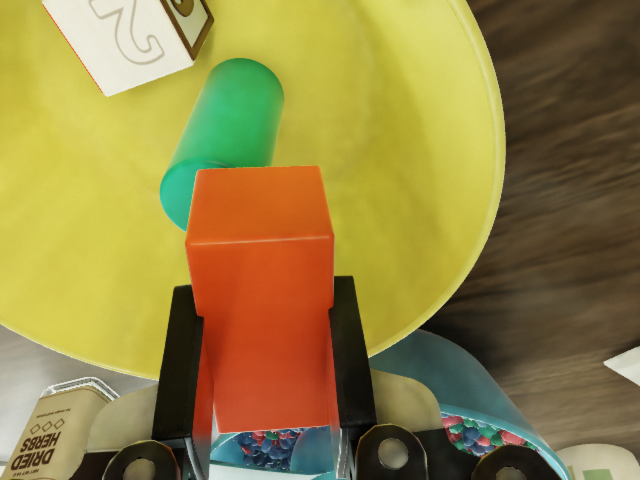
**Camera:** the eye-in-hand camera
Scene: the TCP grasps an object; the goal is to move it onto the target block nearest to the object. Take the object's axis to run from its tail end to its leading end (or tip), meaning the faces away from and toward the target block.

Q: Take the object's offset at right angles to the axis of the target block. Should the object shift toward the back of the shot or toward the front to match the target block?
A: Toward the front
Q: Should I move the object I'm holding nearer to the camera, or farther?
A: I should move it nearer.
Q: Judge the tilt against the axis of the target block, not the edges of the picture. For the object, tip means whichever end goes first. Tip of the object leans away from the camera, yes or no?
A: Yes
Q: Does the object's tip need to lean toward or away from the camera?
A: It needs to lean toward the camera.
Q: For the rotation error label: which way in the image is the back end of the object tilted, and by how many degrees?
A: Right, 6.3°
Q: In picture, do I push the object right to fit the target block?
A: No
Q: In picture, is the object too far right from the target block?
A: Yes
